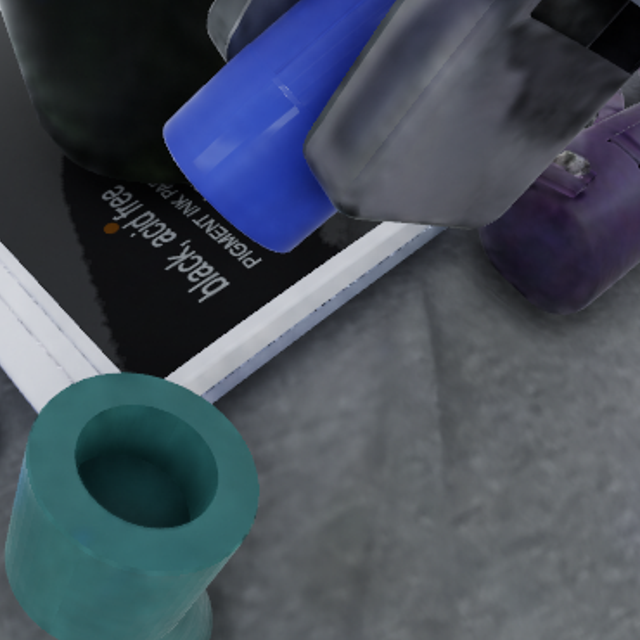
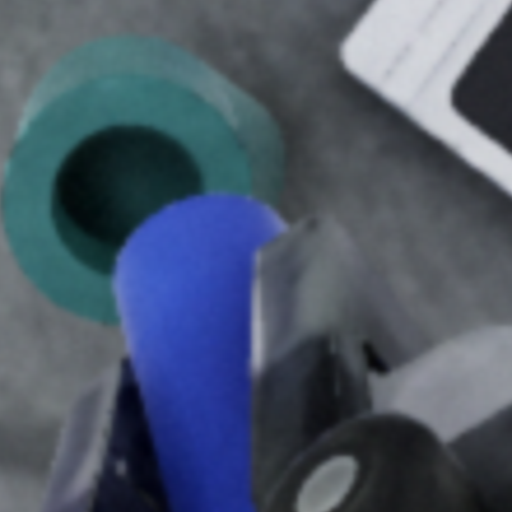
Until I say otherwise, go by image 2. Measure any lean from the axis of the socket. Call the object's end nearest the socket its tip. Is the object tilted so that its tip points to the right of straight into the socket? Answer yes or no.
no
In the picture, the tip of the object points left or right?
left
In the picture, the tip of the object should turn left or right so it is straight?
right
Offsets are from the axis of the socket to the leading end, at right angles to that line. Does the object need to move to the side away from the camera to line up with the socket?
Yes
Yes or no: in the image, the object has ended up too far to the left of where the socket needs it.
No
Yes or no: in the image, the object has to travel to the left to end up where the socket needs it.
Yes
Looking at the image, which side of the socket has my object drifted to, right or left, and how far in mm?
Right, 7.4 mm
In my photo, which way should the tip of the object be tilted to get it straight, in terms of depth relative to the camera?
Away from the camera
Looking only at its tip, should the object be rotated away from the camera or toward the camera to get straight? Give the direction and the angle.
Away from the camera, 23°
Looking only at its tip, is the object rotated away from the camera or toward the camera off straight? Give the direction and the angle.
Toward the camera, 23°
